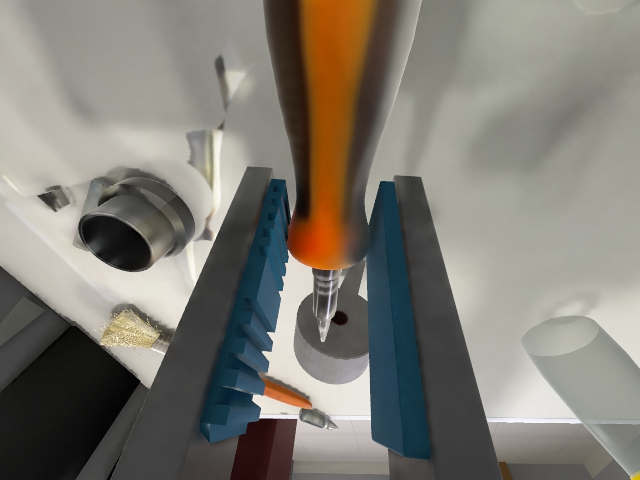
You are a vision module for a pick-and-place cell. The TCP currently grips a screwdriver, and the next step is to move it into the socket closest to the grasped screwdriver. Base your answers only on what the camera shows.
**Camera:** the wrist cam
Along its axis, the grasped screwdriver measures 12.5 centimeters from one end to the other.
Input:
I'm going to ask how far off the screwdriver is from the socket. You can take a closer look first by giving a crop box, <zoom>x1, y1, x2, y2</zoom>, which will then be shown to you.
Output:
<zoom>240, 270, 400, 430</zoom>
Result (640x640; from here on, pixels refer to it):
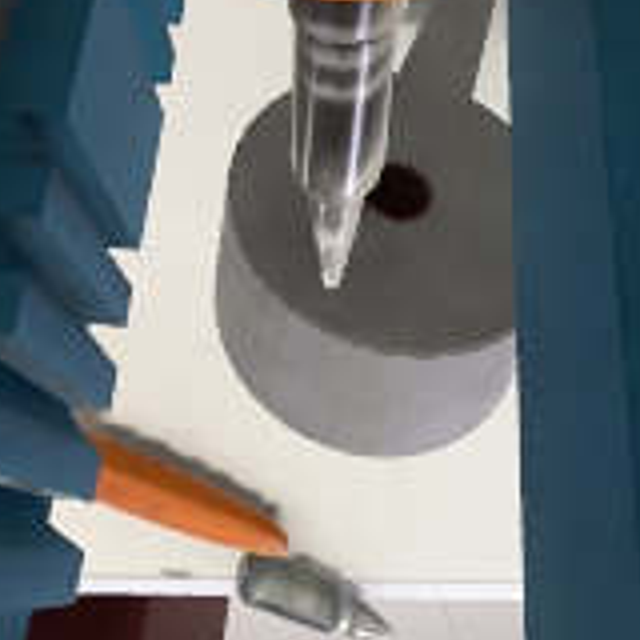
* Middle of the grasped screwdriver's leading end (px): [331, 280]
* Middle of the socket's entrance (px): [397, 191]
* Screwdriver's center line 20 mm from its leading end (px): [338, 139]
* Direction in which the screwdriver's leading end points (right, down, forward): [-0.02, 0.82, 0.56]
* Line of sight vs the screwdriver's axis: 33.4°
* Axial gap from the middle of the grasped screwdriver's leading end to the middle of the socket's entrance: 5.6 mm
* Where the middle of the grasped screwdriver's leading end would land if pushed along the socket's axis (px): [323, 314]
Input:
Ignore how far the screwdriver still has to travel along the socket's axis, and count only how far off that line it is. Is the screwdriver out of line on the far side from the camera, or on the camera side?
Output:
On the camera side, 17.3 mm.
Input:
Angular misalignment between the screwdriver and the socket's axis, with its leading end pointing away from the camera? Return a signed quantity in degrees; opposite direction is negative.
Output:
2.0
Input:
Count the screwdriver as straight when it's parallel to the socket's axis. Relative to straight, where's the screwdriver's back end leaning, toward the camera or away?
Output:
It's leaning toward the camera.
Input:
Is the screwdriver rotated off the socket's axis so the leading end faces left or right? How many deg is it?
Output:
6.0° right
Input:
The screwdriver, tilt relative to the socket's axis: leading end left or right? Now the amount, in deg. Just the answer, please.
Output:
6.0° right
